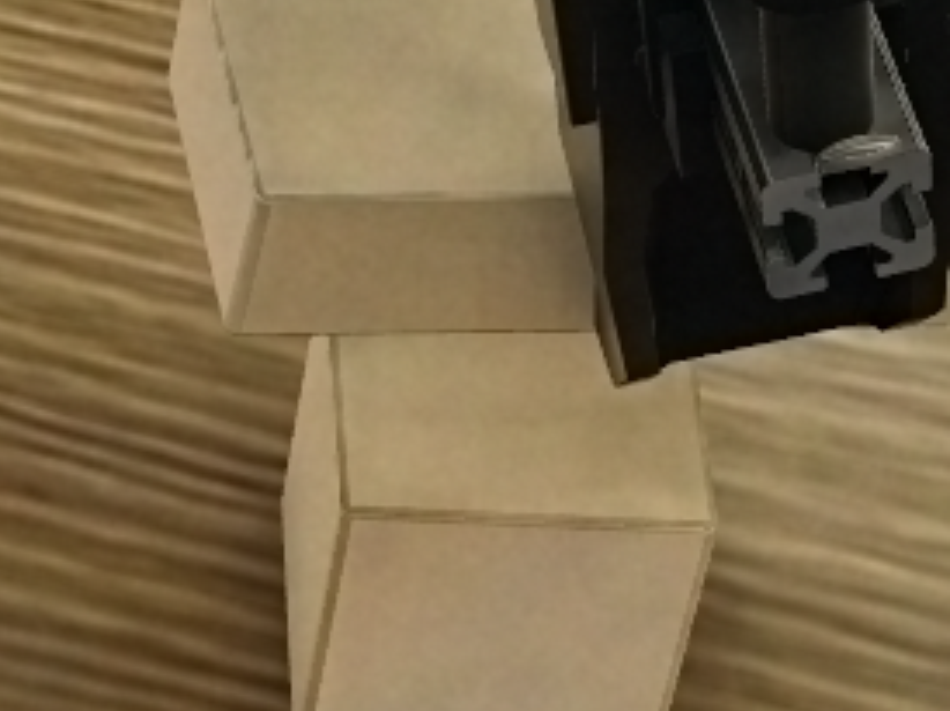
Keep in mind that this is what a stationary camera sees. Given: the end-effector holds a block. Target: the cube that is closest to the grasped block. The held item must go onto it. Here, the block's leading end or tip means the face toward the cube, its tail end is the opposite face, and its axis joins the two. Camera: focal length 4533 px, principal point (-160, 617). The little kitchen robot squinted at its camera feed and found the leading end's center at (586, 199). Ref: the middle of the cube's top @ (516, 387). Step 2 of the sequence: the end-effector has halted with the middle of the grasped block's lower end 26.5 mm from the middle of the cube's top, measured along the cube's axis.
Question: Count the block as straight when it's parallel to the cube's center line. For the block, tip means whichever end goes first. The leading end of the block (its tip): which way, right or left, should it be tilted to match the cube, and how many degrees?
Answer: Right, 3°
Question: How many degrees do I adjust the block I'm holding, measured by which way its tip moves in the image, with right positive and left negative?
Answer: 3°
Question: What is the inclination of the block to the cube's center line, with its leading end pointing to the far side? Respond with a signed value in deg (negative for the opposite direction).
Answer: -1
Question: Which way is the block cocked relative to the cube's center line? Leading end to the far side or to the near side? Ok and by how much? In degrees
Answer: Near side, 1°
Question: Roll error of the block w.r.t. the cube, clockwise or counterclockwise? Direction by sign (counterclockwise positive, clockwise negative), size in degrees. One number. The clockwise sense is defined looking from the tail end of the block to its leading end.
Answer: 7
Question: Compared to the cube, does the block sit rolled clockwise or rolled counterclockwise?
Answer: Counterclockwise
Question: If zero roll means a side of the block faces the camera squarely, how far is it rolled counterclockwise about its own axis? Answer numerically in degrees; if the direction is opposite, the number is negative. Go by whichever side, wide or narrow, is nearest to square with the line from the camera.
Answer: 23
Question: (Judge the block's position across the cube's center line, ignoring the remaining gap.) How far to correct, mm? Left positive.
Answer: 2.1 mm
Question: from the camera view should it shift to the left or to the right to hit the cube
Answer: to the left
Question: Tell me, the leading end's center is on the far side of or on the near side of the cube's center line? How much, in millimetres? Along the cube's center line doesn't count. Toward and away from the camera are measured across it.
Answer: Near side, 5.4 mm
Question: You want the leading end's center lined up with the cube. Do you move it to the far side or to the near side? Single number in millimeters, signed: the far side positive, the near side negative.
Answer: 5.4
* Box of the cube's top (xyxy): [318, 252, 725, 530]
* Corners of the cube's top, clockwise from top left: (318, 252), (686, 268), (725, 530), (337, 513)
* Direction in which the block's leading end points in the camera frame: [-0.09, 0.66, 0.75]
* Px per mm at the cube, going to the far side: 8.7
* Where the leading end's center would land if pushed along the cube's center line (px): (531, 439)
